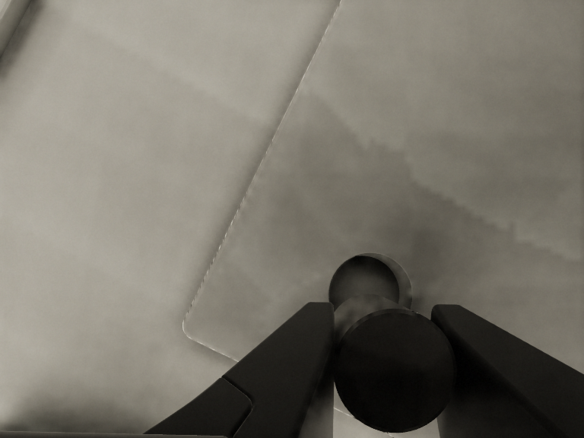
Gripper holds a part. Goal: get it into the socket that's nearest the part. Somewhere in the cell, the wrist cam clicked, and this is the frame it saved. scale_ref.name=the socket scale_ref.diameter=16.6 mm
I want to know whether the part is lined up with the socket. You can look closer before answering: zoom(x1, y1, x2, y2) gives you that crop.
zoom(220, 188, 470, 438)
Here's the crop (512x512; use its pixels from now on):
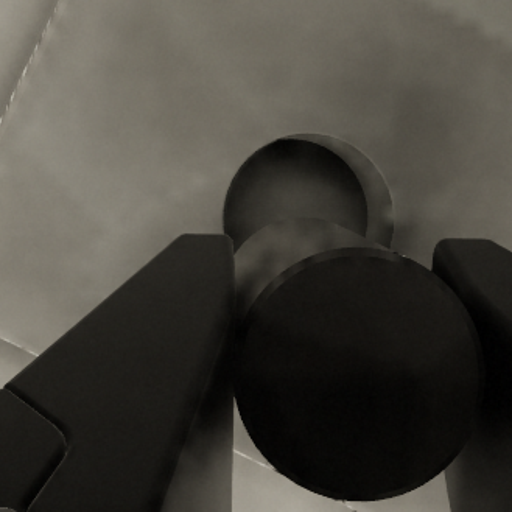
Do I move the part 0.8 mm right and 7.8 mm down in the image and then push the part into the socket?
Not yet. That move goes the wrong way. Swing the part's rear end 4° right, pivoting on its leading end. Move the part 0.8 mm right and 7.8 mm up in the image. Then push it straight in.
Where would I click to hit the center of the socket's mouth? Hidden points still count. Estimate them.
(308, 219)
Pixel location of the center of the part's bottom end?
(303, 299)
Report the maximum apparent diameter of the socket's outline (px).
171 px
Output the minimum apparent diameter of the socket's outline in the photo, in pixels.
167 px
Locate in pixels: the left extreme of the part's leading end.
(221, 298)
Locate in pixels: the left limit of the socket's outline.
(223, 219)
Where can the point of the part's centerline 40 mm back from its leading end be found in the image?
(344, 354)
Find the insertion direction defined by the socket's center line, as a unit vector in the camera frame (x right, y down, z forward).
[-0.03, 0.09, 1.00]
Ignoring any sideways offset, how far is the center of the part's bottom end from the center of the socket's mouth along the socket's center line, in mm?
Unclear from nearly end-on: roughly 0 to 14 mm. A side view would settle it.
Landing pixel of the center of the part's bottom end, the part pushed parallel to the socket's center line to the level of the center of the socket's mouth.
(301, 298)
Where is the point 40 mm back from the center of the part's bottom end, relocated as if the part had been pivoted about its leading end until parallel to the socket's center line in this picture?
(383, 344)
